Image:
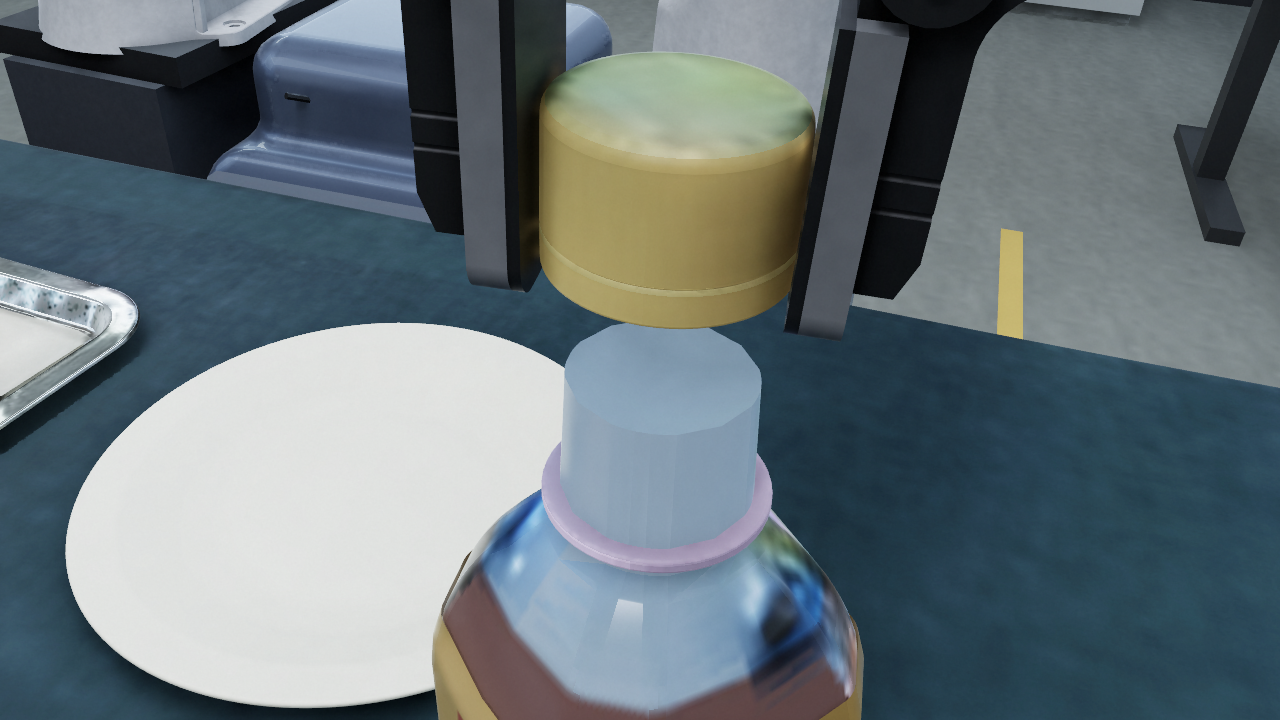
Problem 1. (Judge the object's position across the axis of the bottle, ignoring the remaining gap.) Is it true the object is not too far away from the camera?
Yes

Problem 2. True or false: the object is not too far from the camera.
True
